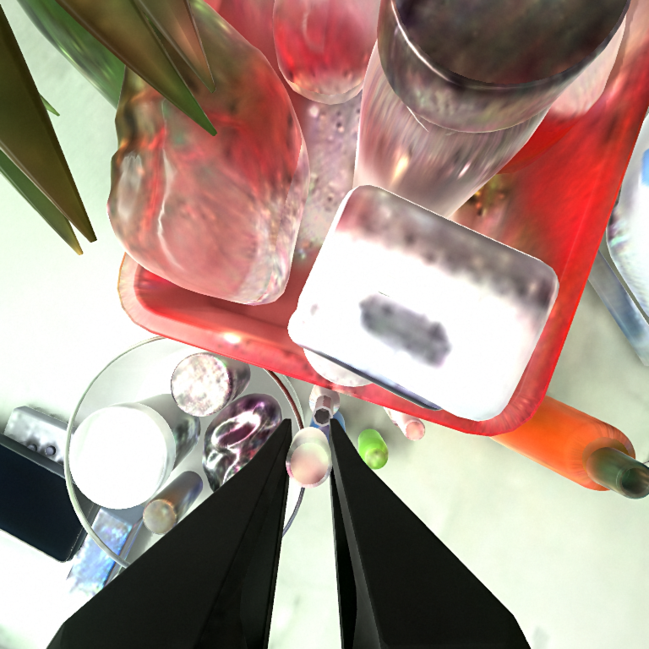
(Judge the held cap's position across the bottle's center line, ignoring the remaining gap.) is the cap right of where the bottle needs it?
no
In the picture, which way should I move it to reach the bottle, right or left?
right
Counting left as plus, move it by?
-3.7 mm
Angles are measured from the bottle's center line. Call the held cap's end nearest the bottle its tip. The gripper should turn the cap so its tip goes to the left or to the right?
So the tip goes to the right.
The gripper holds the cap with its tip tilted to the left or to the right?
The tip is tilted to the left.
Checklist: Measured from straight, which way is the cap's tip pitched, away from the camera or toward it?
The tip is pitched 14° away from the camera.
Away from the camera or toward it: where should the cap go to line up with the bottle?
Toward it
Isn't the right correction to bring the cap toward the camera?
Yes
